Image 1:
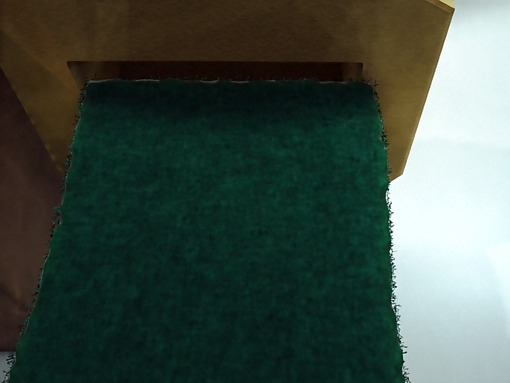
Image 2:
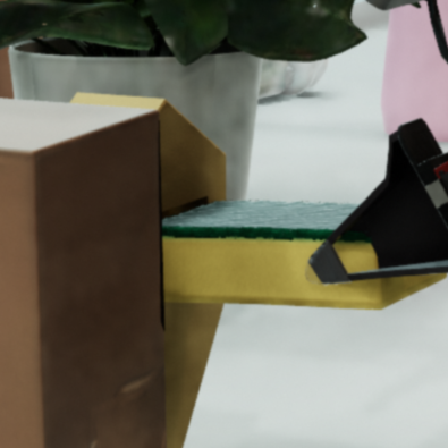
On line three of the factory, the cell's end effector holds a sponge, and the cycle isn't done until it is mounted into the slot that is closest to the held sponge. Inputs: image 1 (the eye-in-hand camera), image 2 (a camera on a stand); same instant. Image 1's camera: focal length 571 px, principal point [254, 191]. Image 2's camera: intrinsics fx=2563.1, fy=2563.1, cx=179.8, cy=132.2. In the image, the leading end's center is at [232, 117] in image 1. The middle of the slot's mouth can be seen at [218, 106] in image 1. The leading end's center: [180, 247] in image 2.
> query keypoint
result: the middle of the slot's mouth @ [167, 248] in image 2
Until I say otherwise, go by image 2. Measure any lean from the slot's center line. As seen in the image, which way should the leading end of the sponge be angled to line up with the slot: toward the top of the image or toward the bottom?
top

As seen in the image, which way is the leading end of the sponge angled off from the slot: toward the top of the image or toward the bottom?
bottom

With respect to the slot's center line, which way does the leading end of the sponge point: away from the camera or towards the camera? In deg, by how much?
0.0°

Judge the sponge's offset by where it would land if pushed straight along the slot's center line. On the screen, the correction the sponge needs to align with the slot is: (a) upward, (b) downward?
(b) downward

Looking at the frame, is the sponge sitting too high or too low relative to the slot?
Too high

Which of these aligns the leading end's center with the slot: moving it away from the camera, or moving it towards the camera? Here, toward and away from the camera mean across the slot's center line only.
Towards

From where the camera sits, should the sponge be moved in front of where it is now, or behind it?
in front
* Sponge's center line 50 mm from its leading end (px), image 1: [219, 294]
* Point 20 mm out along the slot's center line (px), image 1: [211, 168]
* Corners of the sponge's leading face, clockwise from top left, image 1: [85, 71], [375, 73], [359, 157], [112, 154]
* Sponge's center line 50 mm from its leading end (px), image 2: [292, 250]
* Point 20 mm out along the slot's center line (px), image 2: [211, 253]
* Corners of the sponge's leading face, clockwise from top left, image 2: [137, 224], [216, 198], [220, 269], [142, 300]
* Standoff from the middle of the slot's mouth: 3.7 mm
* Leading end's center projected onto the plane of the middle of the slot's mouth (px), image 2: [172, 247]
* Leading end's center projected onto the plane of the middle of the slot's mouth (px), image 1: [233, 106]

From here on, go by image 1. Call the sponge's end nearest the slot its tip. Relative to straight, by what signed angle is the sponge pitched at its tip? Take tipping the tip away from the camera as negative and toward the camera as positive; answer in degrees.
-3.8°
